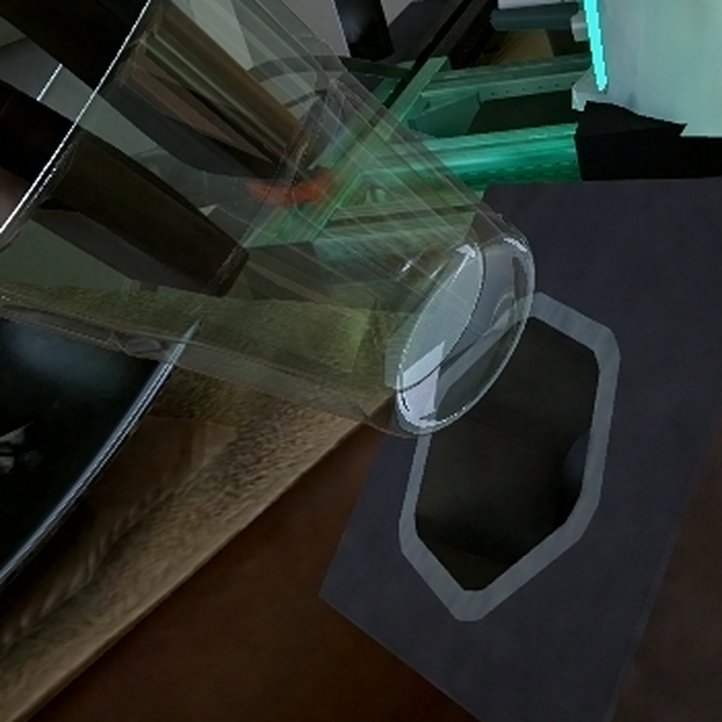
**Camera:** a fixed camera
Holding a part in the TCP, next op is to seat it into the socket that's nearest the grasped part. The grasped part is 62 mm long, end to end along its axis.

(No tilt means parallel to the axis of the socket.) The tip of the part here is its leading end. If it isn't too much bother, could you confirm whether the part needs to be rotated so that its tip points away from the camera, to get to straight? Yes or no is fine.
Yes
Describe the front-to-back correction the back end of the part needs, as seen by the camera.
Leaning toward the camera
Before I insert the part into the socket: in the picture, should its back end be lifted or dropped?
Dropped
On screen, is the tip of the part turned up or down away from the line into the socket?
down
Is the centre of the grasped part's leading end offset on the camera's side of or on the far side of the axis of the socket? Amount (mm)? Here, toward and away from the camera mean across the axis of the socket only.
Camera's side, 0.7 mm
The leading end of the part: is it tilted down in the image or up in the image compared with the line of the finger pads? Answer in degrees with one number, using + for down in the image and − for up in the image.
0
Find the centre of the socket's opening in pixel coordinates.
(500, 447)
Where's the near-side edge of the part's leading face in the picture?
(518, 353)
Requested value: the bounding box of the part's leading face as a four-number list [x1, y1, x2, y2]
[387, 232, 540, 441]
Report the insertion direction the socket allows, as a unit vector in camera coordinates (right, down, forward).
[0.71, 0.38, 0.59]
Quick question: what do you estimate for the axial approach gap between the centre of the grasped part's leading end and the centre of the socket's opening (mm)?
16.0 mm
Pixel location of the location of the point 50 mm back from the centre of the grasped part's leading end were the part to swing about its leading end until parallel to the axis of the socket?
(143, 182)
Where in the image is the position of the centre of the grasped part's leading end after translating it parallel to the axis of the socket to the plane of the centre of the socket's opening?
(537, 370)
